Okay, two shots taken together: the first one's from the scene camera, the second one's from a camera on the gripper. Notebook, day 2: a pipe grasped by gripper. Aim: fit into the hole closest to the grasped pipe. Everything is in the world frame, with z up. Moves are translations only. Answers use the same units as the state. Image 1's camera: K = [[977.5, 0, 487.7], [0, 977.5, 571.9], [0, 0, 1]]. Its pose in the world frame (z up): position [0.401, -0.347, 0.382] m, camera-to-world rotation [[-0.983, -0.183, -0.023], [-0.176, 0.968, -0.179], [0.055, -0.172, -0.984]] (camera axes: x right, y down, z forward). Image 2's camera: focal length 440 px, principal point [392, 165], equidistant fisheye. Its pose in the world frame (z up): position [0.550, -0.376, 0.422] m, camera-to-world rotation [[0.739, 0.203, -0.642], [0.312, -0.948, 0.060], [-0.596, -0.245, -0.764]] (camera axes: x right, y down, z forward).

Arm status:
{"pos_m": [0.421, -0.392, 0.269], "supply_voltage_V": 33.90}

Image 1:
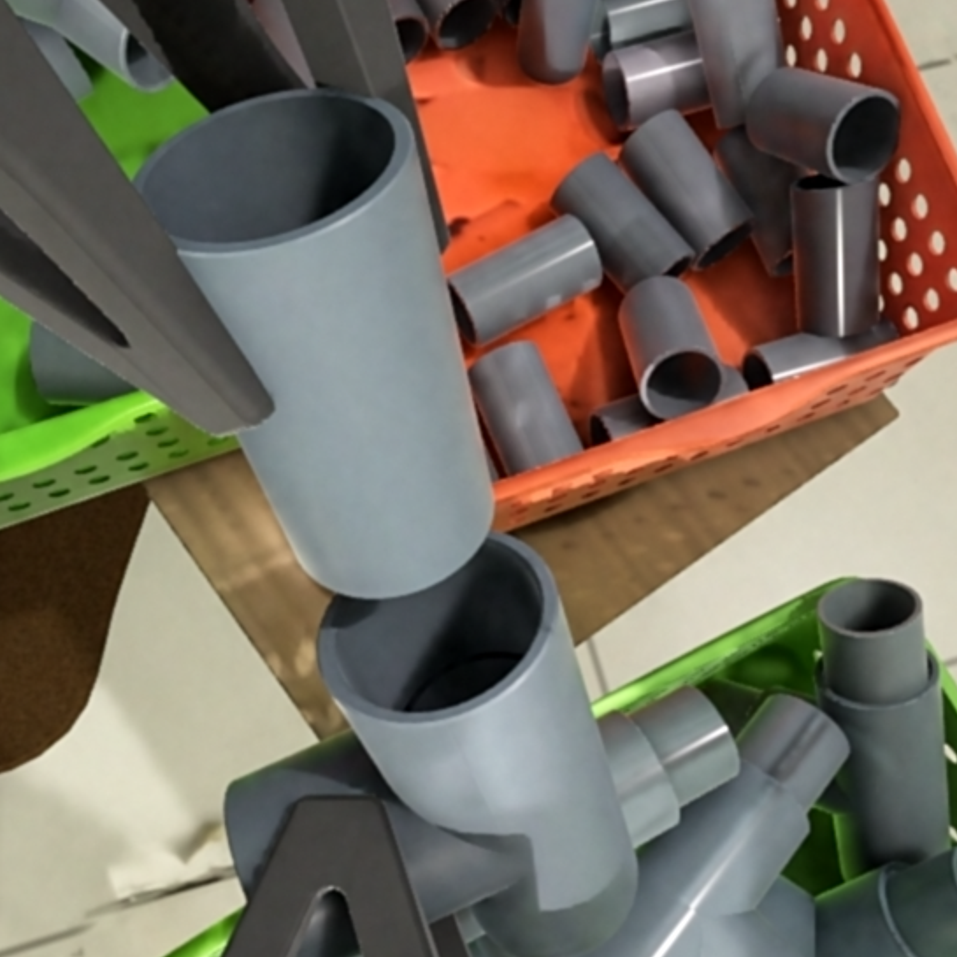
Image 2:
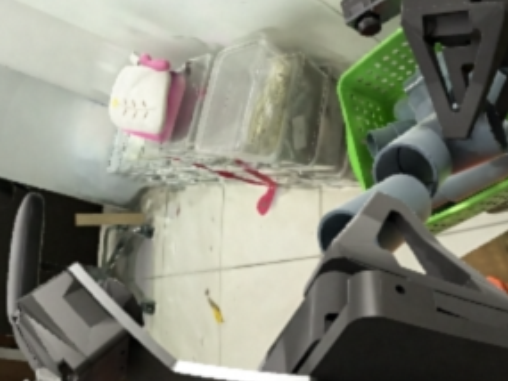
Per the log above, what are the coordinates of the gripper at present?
[0.421, -0.392, 0.269]
